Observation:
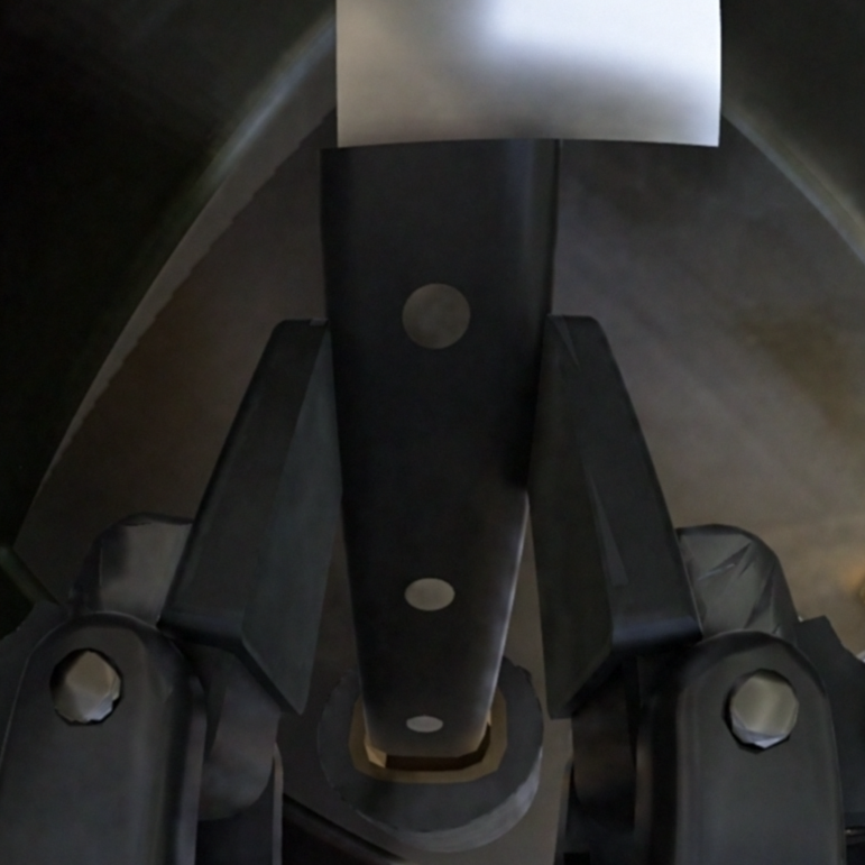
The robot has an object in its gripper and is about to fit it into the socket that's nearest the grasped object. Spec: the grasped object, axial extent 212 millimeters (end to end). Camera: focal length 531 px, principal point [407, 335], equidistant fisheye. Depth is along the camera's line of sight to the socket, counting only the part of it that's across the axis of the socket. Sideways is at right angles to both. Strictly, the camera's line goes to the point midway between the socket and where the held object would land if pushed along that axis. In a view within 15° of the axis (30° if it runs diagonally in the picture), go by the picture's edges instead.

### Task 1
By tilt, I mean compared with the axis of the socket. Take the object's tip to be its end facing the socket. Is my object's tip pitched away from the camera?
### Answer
No.
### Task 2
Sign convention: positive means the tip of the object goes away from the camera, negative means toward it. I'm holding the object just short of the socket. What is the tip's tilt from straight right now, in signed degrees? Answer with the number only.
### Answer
-3
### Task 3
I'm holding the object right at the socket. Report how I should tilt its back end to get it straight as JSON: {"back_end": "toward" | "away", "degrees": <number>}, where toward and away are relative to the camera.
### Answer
{"back_end": "toward", "degrees": 3}
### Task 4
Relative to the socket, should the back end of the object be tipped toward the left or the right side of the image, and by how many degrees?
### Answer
Toward the left side, 11 degrees
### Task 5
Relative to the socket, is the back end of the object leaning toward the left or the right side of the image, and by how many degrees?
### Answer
Toward the right side, 11 degrees
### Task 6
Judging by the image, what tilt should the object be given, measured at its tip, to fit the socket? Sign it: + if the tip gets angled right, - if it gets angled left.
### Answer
11°
